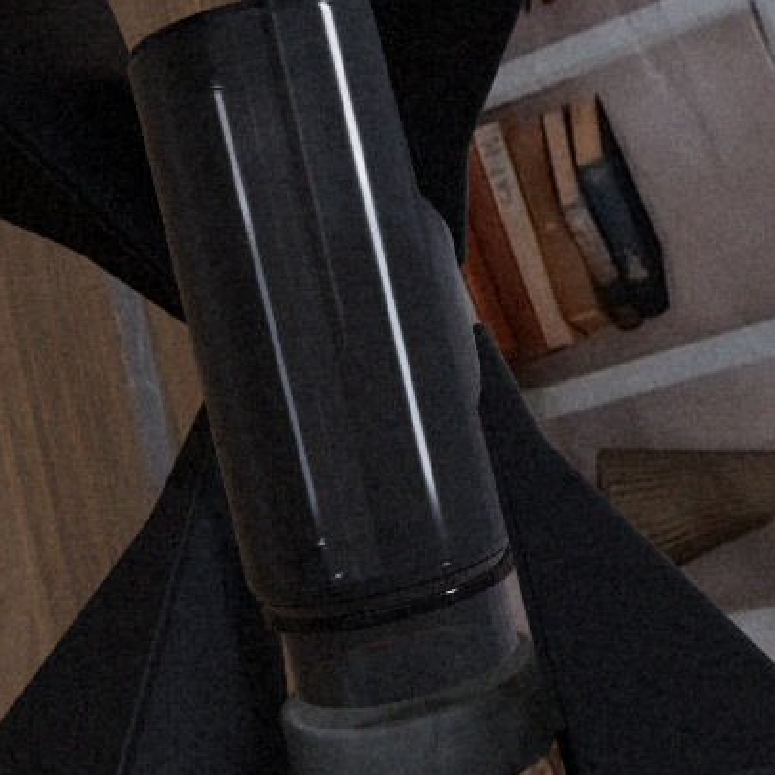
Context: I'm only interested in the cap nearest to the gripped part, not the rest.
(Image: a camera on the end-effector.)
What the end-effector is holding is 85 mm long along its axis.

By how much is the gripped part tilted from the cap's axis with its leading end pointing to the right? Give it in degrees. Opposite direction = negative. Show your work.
Leading end at (407, 663)
50 mm back along its center line: (324, 297)
If it were straight, that would be at (316, 299)
The difference has a component of 8.1 px to the right
At about 7.61 px/mm, that's 8.1 / 7.61 = 1.1 mm
Its rear end leans asin(1.1 / 50) = 1° that way, so its leading end points to the left
Final answer: -1
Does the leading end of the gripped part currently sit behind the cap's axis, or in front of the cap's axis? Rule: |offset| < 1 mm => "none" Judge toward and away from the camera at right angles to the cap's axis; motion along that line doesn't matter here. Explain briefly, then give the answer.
Leading end at (407, 663), cap at (410, 675)
Gap along the axis ≈ 1.1 mm
Pushed straight in, it lands at (409, 670)
Its miss has a component of 4.5 px away from the viewer
Scale that way ≈ 2.29 px/mm
Offset = 4.5 / 2.29 = 2.0 mm
Final answer: Behind
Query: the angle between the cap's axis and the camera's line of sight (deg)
73°
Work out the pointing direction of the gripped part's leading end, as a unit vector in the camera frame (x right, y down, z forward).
[0.22, 0.98, 0.04]
